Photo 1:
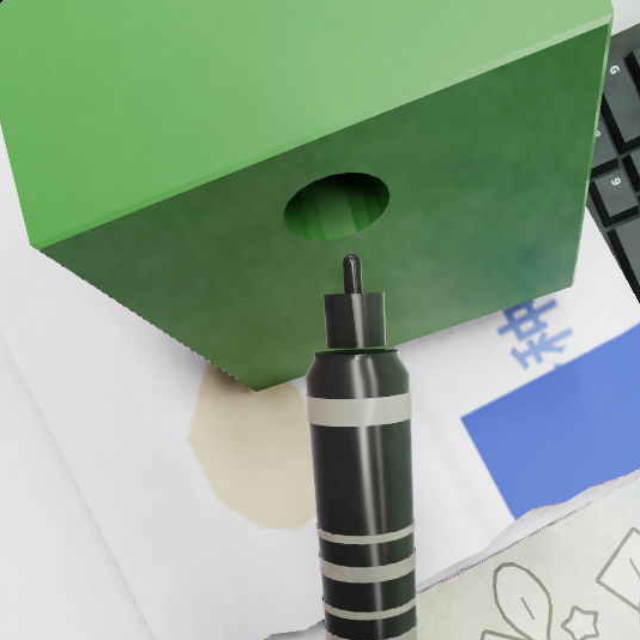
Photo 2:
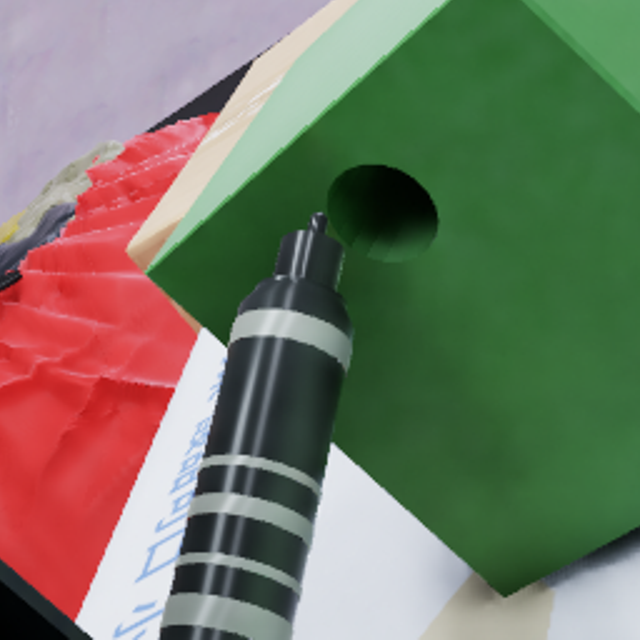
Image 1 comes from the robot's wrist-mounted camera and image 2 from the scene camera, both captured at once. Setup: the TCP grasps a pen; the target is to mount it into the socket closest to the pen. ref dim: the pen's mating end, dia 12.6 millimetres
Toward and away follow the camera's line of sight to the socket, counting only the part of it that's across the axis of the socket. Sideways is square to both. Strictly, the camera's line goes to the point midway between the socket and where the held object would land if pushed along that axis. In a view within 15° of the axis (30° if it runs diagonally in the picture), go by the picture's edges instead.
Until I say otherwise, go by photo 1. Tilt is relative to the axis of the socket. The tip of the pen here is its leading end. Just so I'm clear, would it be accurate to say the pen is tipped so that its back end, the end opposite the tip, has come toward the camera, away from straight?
No
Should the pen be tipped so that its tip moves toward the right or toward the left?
Its tip should move toward the left.
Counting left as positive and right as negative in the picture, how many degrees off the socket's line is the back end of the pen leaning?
13°
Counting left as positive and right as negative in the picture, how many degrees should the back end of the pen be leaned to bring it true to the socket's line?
-13°
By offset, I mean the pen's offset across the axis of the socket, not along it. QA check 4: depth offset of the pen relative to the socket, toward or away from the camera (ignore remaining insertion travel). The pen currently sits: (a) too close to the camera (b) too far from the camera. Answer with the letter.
a
